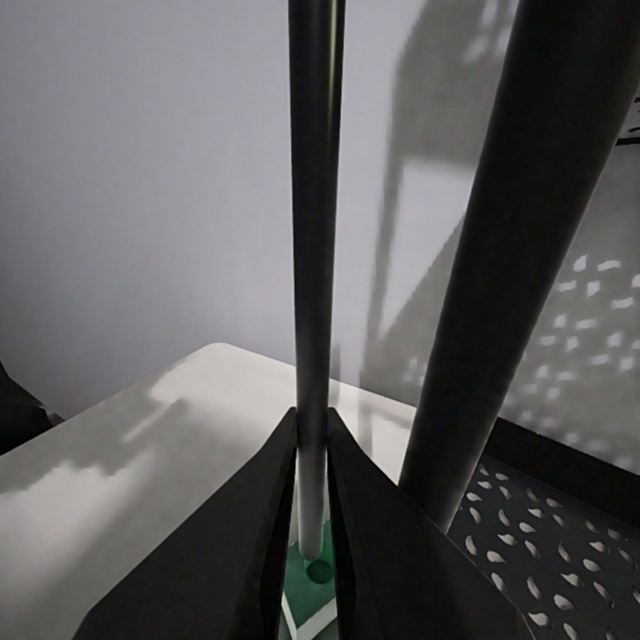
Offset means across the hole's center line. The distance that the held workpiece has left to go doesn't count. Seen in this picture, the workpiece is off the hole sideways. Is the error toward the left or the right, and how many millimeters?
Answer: Toward the left, 5.8 mm
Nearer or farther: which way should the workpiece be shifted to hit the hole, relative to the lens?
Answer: Nearer
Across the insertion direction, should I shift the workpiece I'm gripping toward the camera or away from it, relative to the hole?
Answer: I should shift it toward the camera.
